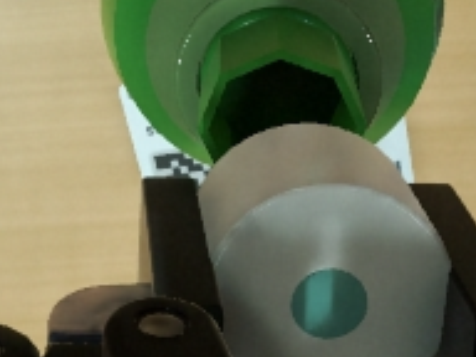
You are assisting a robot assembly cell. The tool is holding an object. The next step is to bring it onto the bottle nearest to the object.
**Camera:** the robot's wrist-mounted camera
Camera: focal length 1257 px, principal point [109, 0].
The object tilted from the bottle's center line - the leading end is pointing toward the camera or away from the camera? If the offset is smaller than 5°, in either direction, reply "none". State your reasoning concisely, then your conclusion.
If it were straight, the object would be seen about 28° from end-on
It's seen about 27° from end-on
Its rear end leans 28 - 27 = 1° toward the camera, so its leading end points away from the camera
So: none
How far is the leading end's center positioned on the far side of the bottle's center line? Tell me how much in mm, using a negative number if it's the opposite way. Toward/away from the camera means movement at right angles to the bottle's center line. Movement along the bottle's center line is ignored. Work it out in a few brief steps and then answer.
Leading end at [300, 227], bottle at [281, 128]
Gap along the axis ≈ 21.2 mm
Pushed straight on, it lands at [293, 159]
Its miss has a component of 31.9 px away from the camera
Scale that way ≈ 6.21 px/mm
Offset = 31.9 / 6.21 = 5.1 mm
So: 5.1
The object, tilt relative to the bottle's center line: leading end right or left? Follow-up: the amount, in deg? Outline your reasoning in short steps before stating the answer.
Leading end at [300, 227]
20 mm back along its center line: [328, 301]
If it were straight, that would be at [309, 307]
The difference has a component of 19.4 px right
At about 8.61 px/mm, that's 19.4 / 8.61 = 2.3 mm
Its rear end leans asin(2.3 / 20) = 7° that way, so its leading end points left
So: 7° left
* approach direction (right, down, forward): [0.09, -0.30, 0.95]
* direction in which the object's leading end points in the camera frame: [-0.02, -0.26, 0.96]
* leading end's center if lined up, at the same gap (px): [287, 192]
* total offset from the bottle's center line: 5.3 mm
